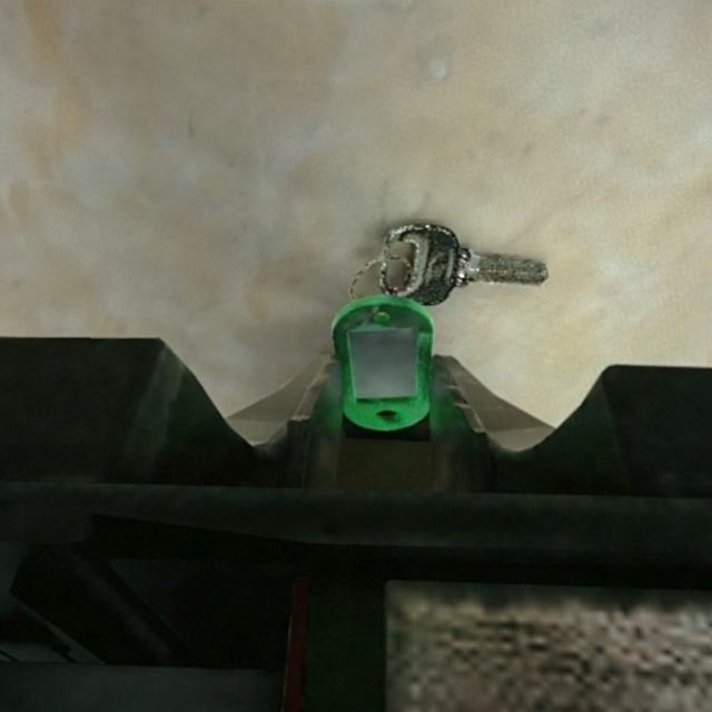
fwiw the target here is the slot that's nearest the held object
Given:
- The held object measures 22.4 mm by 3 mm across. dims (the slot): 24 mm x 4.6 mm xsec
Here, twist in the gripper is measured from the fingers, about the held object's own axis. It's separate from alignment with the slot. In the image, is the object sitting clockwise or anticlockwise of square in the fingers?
anticlockwise
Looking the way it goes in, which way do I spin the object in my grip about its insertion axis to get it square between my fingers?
Clockwise
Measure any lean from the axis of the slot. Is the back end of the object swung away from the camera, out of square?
Yes
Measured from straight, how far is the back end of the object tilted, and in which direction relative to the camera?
4.8°, away from the camera
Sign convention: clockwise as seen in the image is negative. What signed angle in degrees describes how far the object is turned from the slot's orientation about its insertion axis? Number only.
5.9
